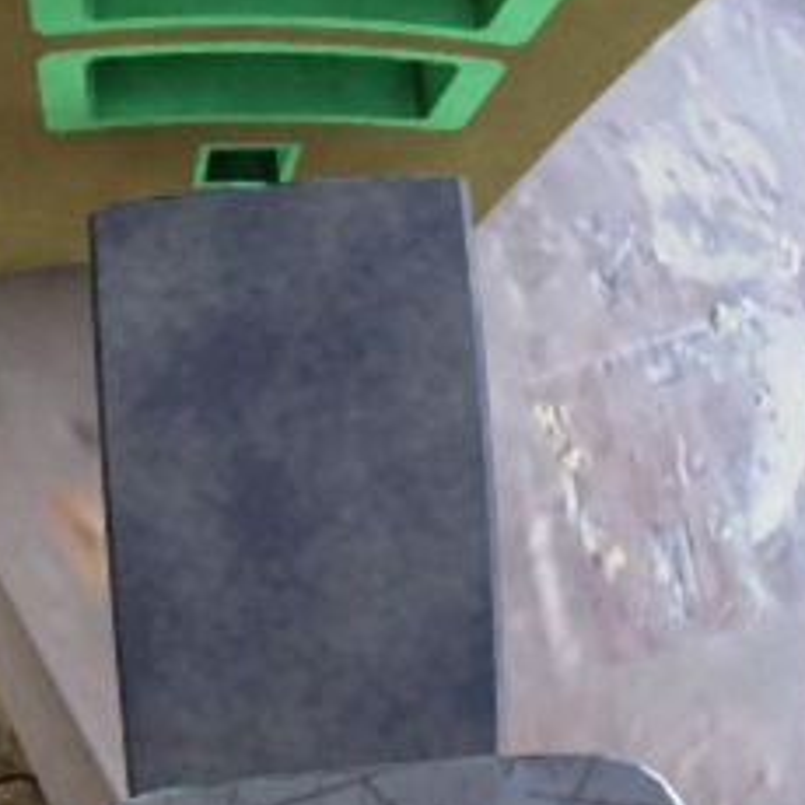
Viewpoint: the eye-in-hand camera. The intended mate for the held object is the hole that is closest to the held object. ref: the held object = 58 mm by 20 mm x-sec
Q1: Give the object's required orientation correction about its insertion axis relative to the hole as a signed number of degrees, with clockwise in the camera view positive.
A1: 14°
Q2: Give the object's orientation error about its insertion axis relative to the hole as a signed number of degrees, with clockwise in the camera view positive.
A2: -14°
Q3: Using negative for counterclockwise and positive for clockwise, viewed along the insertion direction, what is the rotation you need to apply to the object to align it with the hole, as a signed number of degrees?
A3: +14°
